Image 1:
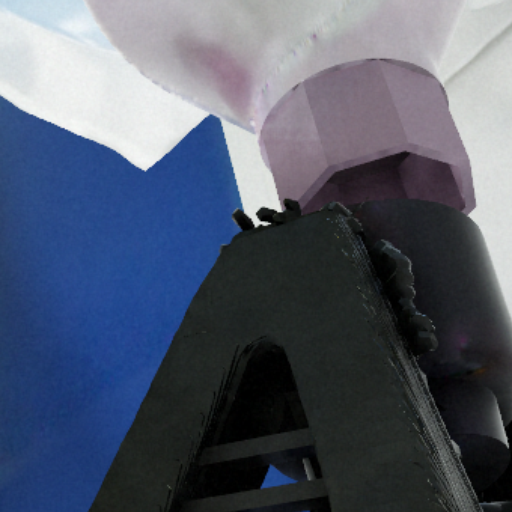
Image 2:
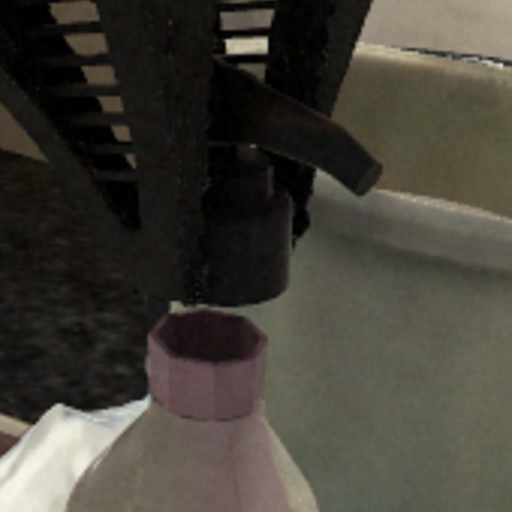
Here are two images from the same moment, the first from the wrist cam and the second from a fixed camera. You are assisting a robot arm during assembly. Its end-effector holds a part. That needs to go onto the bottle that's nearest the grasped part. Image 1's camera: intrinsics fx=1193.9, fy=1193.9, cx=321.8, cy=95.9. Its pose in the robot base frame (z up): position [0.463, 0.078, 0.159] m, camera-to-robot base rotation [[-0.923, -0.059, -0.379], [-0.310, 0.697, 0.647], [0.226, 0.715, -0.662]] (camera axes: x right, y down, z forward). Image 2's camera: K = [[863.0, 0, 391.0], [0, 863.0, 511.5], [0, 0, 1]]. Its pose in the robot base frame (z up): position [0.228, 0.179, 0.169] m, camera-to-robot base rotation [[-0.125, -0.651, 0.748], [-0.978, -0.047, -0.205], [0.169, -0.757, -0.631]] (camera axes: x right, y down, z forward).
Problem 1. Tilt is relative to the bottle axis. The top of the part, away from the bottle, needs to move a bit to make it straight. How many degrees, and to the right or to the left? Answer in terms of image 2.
2° to the right
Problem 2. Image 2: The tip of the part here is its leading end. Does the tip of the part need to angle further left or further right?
Further left
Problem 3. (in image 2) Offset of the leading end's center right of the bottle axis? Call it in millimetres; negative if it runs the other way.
+1.2
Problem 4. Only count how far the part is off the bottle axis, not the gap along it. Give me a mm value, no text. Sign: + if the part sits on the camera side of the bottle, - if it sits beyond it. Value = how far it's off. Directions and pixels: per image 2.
-7.0
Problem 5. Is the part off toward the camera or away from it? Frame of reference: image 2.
away
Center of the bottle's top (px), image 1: (382, 211)
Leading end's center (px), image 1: (356, 279)
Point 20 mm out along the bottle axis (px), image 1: (428, 348)
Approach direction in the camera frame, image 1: [-0.23, -0.71, 0.66]
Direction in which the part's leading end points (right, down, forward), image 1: [-0.22, -0.74, 0.63]
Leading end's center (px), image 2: (218, 274)
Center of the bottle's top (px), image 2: (209, 335)
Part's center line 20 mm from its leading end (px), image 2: (218, 181)
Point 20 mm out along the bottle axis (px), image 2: (213, 248)
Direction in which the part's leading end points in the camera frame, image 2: [-0.13, 0.75, 0.65]
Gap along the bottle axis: 11.2 mm
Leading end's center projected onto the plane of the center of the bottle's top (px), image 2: (216, 320)
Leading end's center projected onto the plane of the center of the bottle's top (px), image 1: (333, 204)
